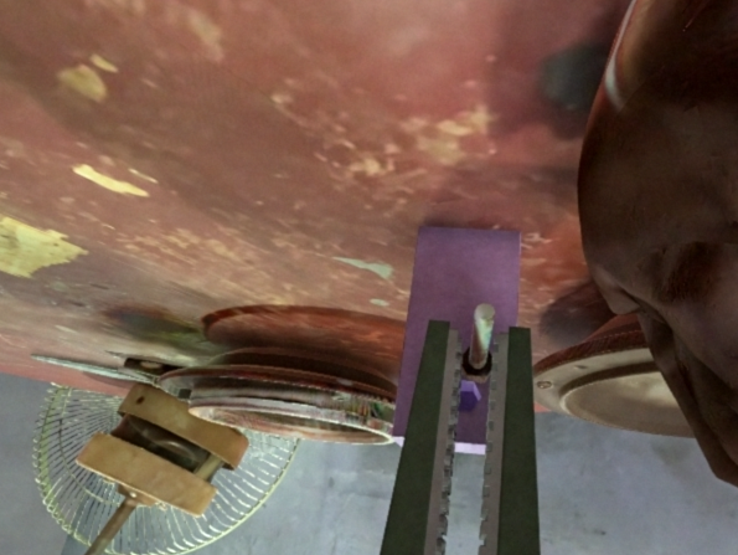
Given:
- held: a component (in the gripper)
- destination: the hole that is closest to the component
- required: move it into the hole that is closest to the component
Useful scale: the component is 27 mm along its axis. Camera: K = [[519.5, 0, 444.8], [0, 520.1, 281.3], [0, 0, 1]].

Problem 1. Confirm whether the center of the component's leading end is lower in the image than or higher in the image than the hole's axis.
higher
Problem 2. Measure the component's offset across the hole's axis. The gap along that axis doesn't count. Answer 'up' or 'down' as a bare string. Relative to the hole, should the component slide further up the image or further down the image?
down
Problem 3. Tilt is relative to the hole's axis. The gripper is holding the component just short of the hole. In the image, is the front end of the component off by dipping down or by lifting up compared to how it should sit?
down
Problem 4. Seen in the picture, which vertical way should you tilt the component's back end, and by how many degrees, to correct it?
Down, 10.5°
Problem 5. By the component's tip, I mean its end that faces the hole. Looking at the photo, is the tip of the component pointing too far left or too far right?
It's pointing too far left.
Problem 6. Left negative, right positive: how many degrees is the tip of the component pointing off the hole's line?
-2.6°
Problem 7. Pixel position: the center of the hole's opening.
(463, 395)
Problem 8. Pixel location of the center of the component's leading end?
(476, 367)
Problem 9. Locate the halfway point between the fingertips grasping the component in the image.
(477, 356)
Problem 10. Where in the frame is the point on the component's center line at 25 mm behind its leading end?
(480, 315)
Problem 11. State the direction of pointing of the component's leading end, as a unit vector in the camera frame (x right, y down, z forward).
[0.01, 0.57, 0.82]
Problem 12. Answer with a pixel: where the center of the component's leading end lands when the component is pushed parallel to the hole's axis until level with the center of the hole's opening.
(477, 390)
